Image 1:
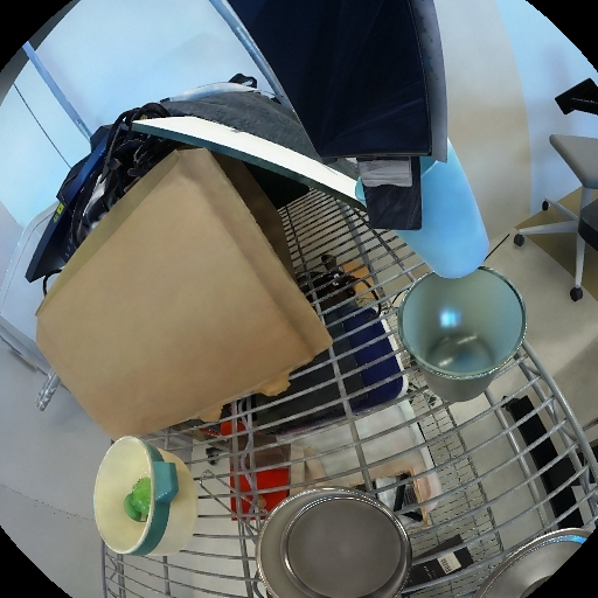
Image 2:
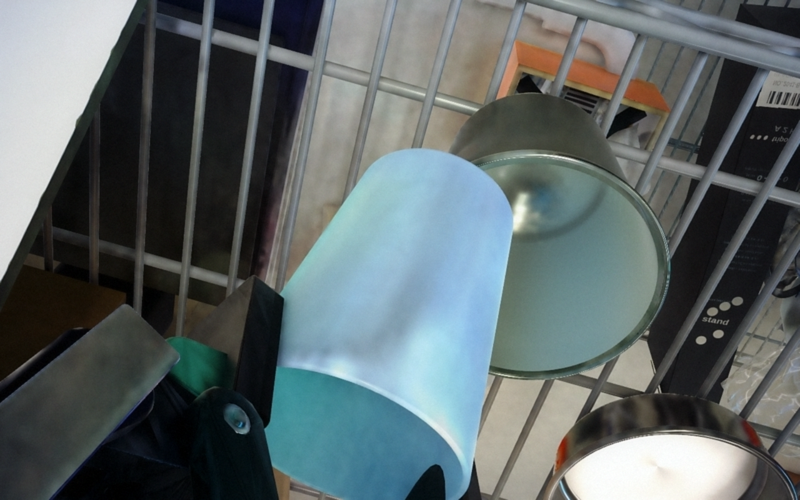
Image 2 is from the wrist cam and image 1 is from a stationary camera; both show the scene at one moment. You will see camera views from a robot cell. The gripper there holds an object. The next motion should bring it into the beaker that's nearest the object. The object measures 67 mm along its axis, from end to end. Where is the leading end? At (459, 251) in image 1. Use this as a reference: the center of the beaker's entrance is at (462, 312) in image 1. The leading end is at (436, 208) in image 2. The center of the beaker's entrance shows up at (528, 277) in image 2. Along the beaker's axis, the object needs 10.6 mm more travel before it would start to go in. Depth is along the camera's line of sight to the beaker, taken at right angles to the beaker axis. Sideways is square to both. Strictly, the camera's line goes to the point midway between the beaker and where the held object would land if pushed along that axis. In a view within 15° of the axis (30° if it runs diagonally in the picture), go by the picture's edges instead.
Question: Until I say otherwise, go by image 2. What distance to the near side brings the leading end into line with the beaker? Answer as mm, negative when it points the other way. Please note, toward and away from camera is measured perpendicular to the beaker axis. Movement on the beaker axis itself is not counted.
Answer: -25.1

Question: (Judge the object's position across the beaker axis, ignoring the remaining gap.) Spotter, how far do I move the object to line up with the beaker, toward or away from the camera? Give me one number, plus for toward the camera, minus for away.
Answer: -25.1 mm

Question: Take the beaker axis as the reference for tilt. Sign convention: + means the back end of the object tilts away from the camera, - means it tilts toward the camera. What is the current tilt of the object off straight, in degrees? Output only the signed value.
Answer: +16.3

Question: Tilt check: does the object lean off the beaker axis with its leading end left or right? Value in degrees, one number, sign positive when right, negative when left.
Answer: 9.3

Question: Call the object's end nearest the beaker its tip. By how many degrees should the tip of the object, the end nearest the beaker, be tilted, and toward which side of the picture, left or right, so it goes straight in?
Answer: 9.3° to the left
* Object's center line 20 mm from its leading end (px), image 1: (446, 228)
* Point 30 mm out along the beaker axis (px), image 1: (462, 272)
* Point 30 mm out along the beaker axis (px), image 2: (527, 347)
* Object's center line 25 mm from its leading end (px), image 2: (406, 283)
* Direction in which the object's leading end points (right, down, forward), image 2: [0.30, -0.72, 0.63]
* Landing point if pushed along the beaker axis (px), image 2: (440, 188)
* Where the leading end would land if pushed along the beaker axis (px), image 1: (460, 264)
